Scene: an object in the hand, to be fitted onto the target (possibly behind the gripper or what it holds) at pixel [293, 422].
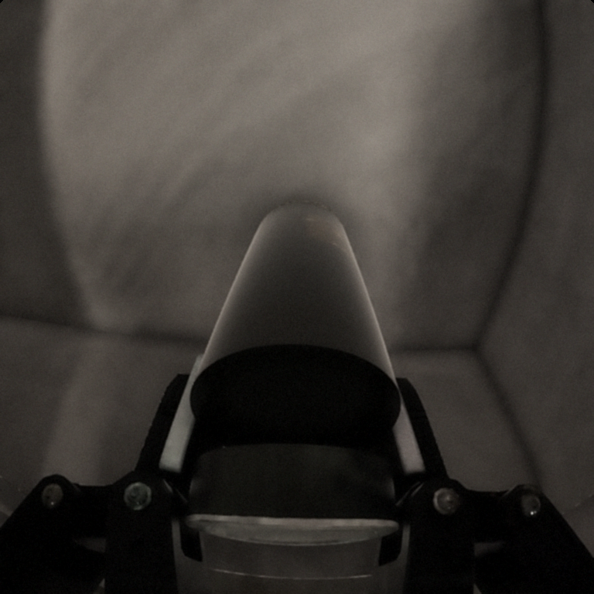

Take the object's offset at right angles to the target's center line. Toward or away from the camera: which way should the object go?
Toward the camera

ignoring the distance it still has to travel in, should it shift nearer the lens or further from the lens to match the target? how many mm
nearer the lens, 12.7 mm

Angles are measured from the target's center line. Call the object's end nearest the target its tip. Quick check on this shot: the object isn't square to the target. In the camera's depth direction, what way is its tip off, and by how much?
Toward the camera, 4°

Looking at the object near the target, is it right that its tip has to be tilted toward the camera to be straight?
No

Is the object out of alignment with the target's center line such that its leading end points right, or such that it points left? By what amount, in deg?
Left, 1 degree

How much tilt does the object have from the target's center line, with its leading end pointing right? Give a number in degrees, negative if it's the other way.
-1

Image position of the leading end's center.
(292, 481)

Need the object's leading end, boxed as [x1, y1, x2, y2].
[196, 443, 390, 501]

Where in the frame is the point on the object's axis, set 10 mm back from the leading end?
(290, 525)

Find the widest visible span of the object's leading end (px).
194 px

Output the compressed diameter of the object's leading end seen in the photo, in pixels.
57 px

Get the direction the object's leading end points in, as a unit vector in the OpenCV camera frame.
[0.02, -0.59, 0.80]

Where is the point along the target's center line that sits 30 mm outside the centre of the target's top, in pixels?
(285, 583)

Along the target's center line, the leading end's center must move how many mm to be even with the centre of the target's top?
7.4 mm

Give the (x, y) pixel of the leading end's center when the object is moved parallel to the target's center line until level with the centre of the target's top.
(293, 451)

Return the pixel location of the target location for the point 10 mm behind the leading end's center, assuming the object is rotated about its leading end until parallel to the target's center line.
(290, 524)
